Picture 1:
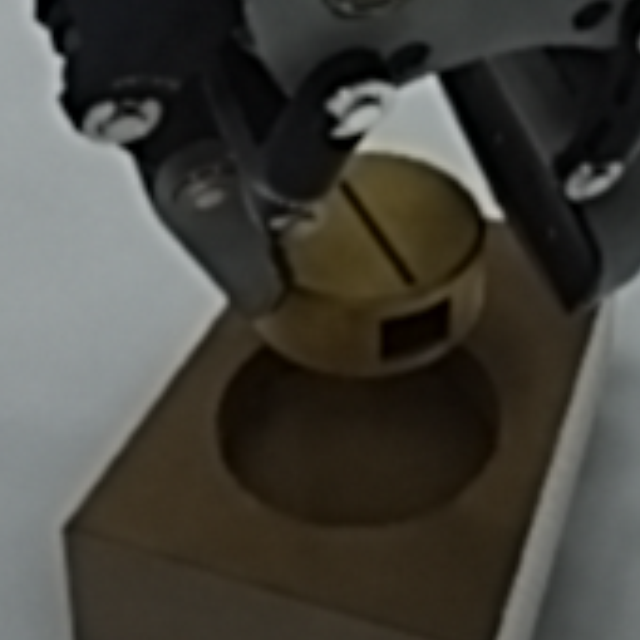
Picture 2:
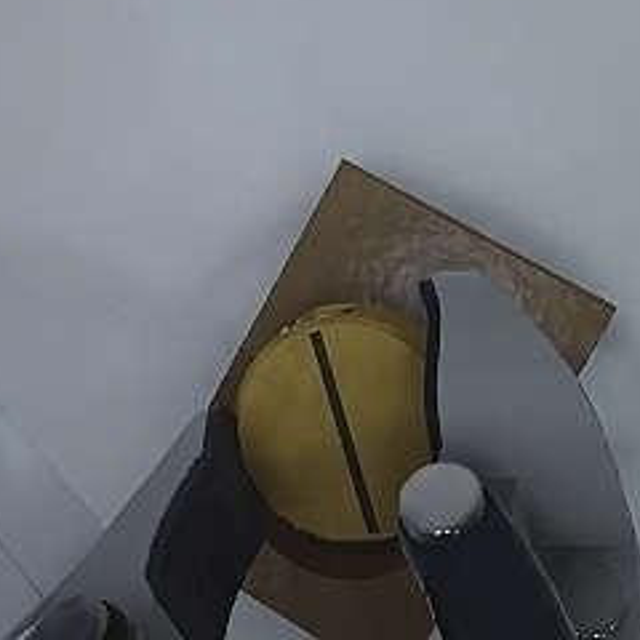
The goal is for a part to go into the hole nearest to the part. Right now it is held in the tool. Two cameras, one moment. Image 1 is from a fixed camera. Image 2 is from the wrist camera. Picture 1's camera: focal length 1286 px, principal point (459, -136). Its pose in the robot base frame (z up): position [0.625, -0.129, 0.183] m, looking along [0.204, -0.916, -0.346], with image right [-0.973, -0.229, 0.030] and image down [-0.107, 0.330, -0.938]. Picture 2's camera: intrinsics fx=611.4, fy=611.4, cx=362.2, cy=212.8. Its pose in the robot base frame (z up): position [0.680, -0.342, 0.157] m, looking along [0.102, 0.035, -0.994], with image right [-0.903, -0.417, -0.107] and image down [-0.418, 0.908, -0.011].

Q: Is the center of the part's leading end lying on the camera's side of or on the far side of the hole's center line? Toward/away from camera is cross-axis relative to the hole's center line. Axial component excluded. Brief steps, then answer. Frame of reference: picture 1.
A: Picture 1: leading end at (366, 293), hole at (359, 410)
Picture 2: leading end at (356, 400), hole at (345, 471)
Let g be the gap along the axis, d the offset away from picture 1's camera, and s the offset to the right in picture 1
s ≈ 1.0 mm
In picture 1 it looks 18.6 mm out along the axis: 0.73 g + 0.69 d = 18.6
In picture 2 it looks -12.8 mm out along the axis: 0.4 g - 0.9 d - 0.17 s = -12.8
Solving: g = 8.6 mm, d = 17.9 mm
Answer: far side
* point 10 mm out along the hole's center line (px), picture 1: (360, 360)
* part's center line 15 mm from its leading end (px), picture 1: (366, 222)
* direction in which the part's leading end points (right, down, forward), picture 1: [-0.02, 0.92, 0.39]
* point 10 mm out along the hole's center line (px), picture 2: (338, 492)
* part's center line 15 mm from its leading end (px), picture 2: (345, 430)
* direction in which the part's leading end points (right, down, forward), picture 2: [0.12, -0.04, 0.99]
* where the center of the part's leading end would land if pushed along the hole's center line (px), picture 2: (361, 388)
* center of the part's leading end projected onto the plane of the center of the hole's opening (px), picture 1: (366, 334)
